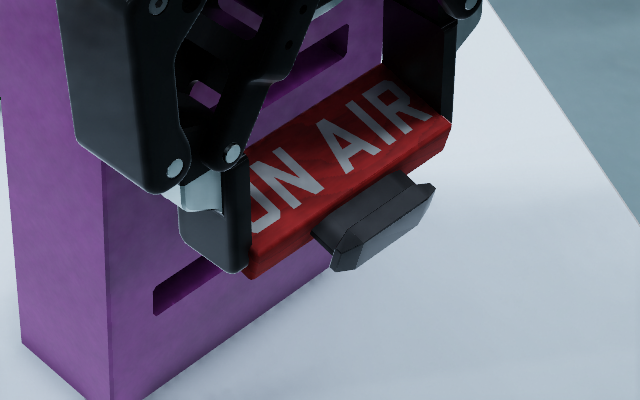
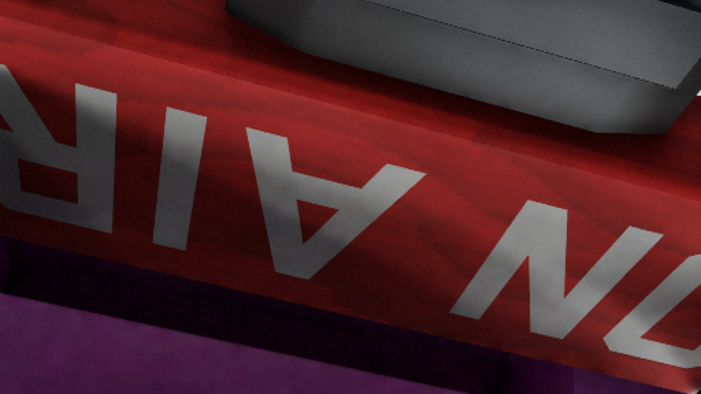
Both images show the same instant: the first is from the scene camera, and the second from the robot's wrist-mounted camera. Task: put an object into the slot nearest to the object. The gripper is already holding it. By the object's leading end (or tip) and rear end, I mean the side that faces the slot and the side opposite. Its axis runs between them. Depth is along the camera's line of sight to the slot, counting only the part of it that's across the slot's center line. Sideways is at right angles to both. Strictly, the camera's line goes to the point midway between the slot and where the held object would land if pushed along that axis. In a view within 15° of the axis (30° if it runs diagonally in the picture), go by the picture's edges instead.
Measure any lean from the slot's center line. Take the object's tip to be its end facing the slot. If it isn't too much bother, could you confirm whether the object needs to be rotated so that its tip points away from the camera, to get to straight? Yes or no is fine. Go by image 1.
Yes

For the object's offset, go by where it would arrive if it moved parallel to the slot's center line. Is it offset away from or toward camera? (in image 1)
Toward

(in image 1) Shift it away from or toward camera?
Away

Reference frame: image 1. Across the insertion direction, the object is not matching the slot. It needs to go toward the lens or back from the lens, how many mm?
Back from the lens, 4.6 mm.

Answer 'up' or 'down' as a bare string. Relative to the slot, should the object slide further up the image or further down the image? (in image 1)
up

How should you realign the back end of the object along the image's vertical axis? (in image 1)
Tilt it up

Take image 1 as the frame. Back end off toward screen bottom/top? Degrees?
Toward screen bottom, 7°
